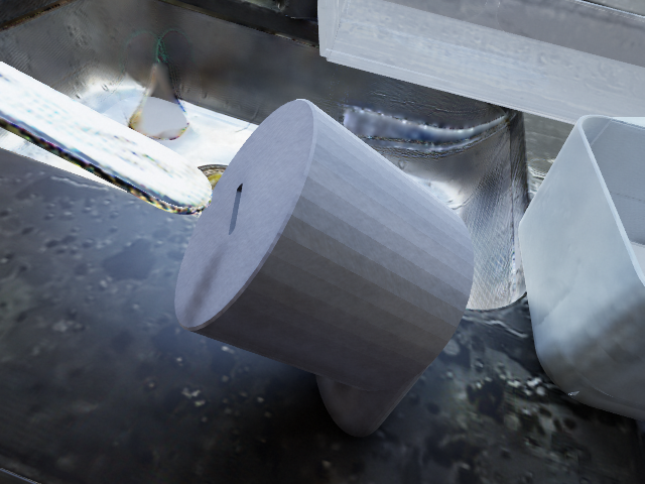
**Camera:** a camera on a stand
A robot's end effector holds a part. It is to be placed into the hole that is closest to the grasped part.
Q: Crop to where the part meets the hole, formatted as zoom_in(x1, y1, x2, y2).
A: zoom_in(0, 40, 340, 380)
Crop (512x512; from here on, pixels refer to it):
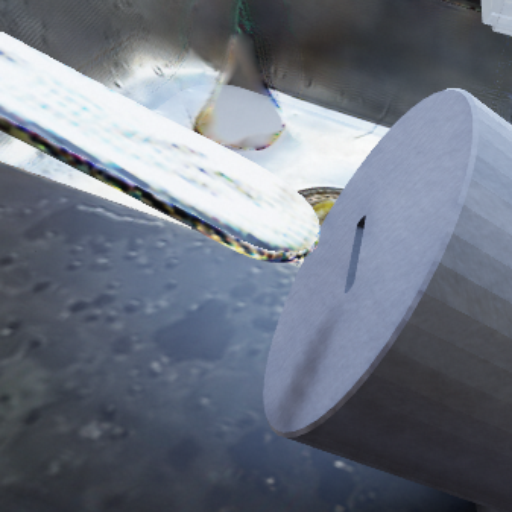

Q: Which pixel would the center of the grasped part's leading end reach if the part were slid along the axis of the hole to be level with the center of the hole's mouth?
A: [357, 264]

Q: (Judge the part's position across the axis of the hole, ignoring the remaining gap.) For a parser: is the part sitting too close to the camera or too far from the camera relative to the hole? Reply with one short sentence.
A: It is too close to the camera.

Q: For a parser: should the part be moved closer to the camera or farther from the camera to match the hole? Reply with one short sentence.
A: It should be moved farther from the camera.

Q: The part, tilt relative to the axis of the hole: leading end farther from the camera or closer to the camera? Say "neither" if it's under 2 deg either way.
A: closer

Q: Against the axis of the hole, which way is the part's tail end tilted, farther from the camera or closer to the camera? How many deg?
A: farther, 5 deg

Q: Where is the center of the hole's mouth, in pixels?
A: [355, 252]

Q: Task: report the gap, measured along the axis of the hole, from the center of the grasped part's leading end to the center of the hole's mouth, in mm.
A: 7.8 mm

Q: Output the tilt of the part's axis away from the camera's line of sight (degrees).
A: 82 deg

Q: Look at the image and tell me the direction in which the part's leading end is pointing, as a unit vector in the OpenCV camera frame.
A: [0.80, 0.44, 0.41]

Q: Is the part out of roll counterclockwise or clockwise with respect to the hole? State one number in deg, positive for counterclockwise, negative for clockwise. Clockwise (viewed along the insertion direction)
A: -1

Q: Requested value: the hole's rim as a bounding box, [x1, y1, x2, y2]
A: [344, 215, 365, 293]

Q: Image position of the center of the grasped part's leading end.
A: [318, 243]

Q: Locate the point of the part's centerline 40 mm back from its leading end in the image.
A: [64, 110]

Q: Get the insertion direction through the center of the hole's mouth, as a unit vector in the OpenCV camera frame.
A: [0.76, 0.42, 0.49]
